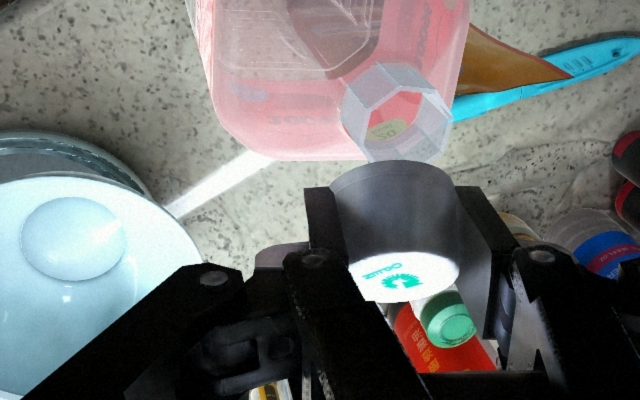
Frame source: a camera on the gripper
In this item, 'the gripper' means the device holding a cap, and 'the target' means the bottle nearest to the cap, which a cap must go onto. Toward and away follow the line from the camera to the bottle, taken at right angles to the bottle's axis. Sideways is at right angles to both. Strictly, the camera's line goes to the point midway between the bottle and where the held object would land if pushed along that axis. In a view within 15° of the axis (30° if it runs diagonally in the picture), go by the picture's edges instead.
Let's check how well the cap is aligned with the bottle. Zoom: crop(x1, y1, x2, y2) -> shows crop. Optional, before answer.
crop(230, 70, 550, 390)
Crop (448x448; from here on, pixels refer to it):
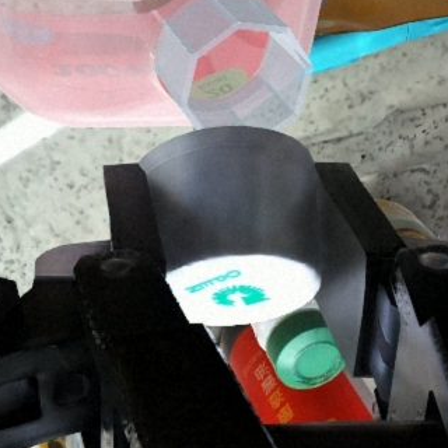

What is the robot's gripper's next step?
Tilt the cap's rear end 25° to the right and 19° toward the viewer, pivoting on its leading end. Shift the cap 13.5 mm to the right and 1.6 mm toward the viewer. Then slide it straight on.
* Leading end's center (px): (222, 175)
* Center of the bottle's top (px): (246, 87)
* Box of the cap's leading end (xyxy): [131, 124, 313, 218]
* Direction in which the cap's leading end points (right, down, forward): [-0.04, -0.86, 0.51]
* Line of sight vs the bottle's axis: 32°
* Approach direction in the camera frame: [-0.24, -0.48, 0.84]
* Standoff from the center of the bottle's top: 16.4 mm
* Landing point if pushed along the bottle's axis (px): (195, 135)
